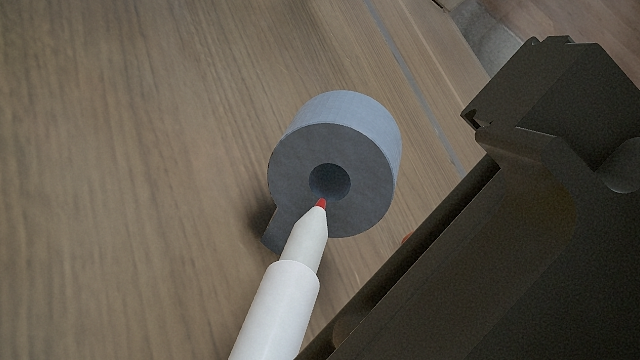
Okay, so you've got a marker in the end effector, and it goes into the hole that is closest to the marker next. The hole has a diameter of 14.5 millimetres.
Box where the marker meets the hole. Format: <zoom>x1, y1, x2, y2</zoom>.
<zoom>230, 130, 390, 290</zoom>
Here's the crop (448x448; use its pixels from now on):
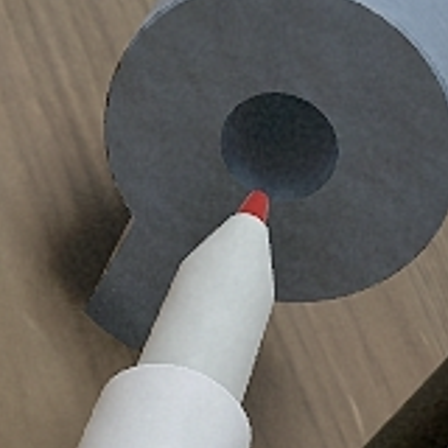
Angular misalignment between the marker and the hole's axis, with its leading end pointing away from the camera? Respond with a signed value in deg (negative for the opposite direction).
-11
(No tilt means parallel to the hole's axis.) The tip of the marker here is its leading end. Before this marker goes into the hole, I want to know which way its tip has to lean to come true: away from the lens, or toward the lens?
Away from the lens
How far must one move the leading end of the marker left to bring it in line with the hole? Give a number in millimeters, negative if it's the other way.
0.0
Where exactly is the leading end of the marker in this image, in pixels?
[260, 194]
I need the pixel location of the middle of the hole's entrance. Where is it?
[279, 147]
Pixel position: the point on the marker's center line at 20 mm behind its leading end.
[218, 304]
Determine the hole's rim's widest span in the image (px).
120
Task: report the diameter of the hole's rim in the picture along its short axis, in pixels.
106
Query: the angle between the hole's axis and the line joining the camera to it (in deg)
27
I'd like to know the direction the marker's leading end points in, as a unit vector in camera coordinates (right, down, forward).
[0.23, -0.57, 0.79]
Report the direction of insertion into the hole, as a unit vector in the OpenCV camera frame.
[0.18, -0.42, 0.89]
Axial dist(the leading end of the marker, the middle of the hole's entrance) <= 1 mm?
no
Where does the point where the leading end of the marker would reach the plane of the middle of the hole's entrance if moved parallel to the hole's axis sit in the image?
[277, 149]
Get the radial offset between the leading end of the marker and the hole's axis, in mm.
0.3
